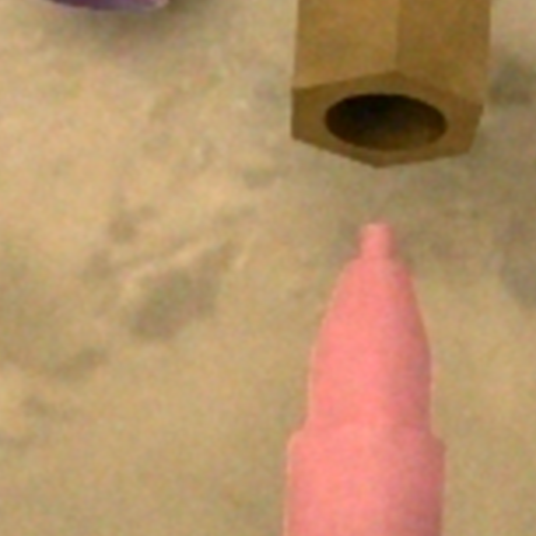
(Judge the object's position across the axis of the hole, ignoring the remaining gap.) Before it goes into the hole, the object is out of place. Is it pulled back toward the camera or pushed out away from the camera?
Pulled back

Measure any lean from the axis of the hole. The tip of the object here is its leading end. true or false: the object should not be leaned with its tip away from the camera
true
